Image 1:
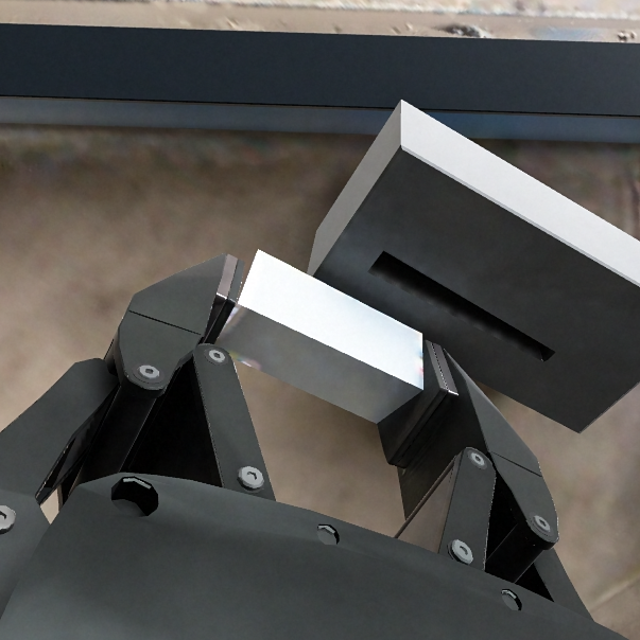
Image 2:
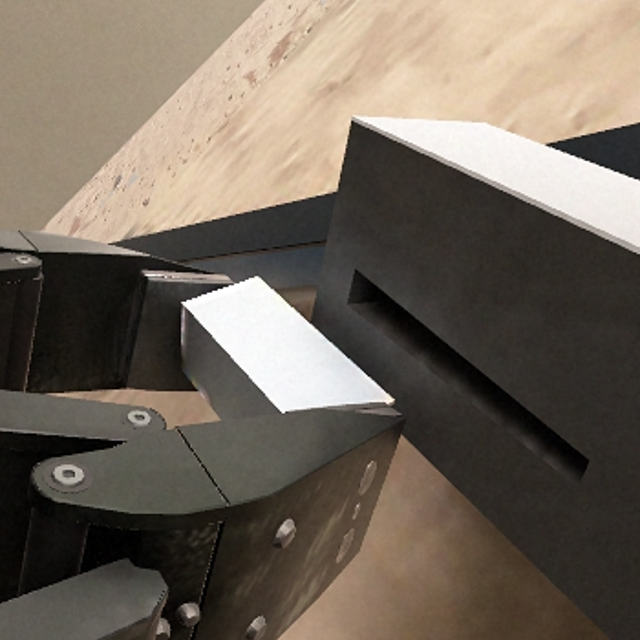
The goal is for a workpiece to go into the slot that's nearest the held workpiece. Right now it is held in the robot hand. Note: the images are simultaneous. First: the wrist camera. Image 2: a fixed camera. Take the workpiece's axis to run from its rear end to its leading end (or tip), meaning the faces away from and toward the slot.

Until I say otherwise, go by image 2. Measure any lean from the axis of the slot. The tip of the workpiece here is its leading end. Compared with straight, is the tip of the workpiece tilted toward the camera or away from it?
The tip is tilted 3.4° toward the camera.

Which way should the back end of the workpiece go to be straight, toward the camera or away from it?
Toward the camera, by 3.4°.

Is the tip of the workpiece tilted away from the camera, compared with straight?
No

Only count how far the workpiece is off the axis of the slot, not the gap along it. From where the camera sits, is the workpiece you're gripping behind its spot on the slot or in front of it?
Behind

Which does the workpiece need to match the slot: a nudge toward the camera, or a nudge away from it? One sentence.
It needs a nudge toward the camera.

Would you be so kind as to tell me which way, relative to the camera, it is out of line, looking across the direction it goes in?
Away from the camera

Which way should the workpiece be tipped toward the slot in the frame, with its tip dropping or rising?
dropping

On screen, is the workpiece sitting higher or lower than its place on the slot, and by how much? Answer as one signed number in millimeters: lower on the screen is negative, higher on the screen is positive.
+8 mm

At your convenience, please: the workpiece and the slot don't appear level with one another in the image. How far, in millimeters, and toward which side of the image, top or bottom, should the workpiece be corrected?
Toward the bottom, 8 mm
